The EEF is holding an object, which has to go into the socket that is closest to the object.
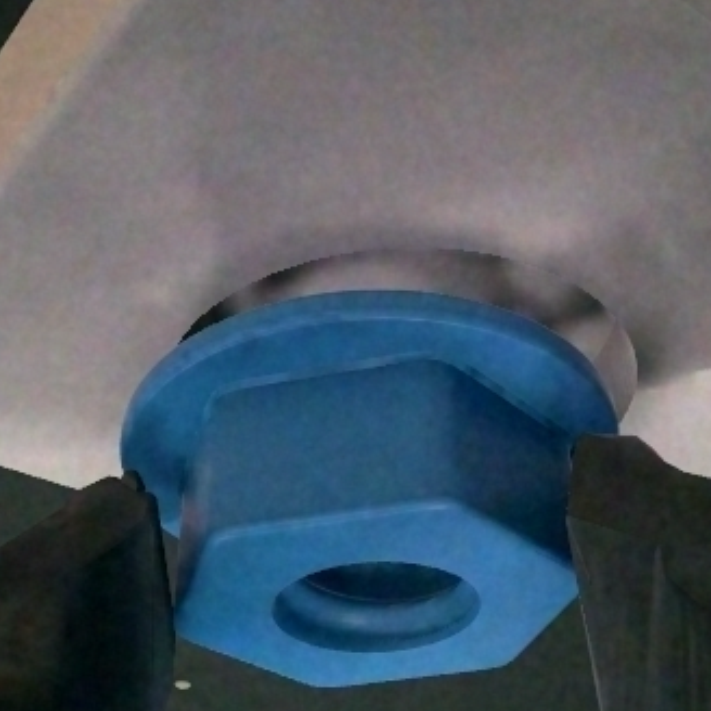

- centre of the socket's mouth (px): (400, 403)
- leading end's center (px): (370, 443)
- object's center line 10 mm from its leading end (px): (375, 573)
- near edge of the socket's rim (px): (396, 248)
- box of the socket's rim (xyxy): [163, 248, 637, 516]
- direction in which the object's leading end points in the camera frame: [-0.03, -0.77, 0.64]

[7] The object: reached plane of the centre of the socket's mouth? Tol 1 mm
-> no
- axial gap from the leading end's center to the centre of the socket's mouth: 5 mm
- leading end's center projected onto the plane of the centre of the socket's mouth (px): (368, 382)

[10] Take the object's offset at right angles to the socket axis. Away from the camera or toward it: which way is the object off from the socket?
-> toward

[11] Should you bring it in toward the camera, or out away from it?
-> Out away from it

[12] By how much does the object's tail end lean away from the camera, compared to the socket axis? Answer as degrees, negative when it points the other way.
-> -1

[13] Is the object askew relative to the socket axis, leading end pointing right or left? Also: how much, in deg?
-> 0°

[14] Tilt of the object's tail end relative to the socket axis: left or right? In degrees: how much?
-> 0°

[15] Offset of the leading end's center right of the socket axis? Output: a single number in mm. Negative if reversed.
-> -2
